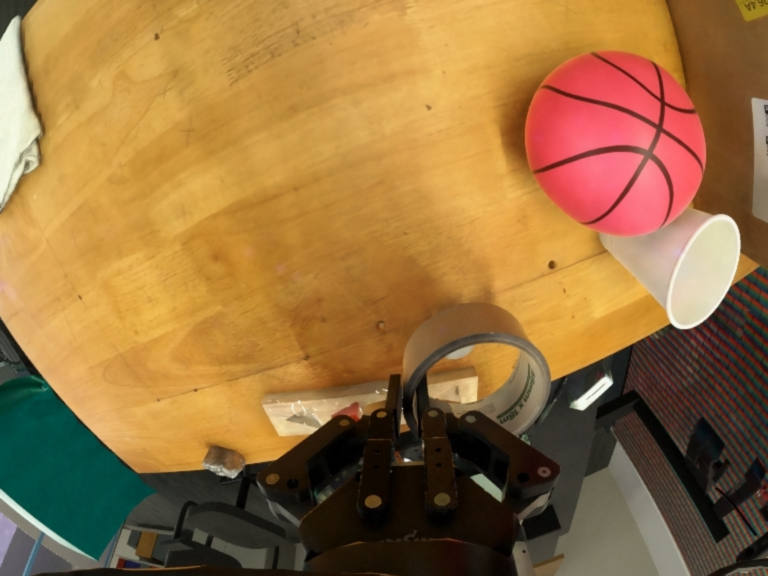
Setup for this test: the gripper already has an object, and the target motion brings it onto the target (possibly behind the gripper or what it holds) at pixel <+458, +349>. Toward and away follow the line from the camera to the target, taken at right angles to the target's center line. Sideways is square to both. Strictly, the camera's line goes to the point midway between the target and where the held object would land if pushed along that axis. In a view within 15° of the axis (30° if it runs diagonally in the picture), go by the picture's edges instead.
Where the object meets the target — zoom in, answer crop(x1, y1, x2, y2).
crop(350, 270, 530, 450)
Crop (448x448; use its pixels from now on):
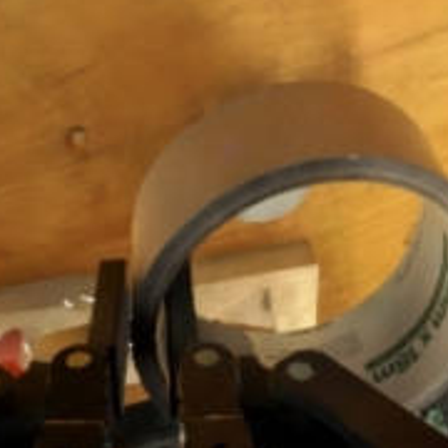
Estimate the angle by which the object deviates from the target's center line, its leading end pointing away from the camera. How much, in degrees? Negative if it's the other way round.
11
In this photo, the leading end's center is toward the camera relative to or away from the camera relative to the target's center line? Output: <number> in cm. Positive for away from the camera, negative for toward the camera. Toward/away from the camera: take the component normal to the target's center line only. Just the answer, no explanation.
-0.56
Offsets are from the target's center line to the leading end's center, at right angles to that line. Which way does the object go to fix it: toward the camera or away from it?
Away from the camera, 5.6 mm.
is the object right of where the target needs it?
yes
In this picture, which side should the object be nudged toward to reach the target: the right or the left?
It should be nudged toward the left.
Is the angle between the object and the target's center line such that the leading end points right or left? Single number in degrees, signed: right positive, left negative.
1
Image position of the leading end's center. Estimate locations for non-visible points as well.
[292, 227]
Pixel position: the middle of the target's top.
[270, 197]
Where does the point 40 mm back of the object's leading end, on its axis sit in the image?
[319, 308]
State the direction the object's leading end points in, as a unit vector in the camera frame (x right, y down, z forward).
[0.04, -0.32, 0.95]
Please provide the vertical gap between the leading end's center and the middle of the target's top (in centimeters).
2.15 cm
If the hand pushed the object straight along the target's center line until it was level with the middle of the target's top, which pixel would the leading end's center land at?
[275, 181]
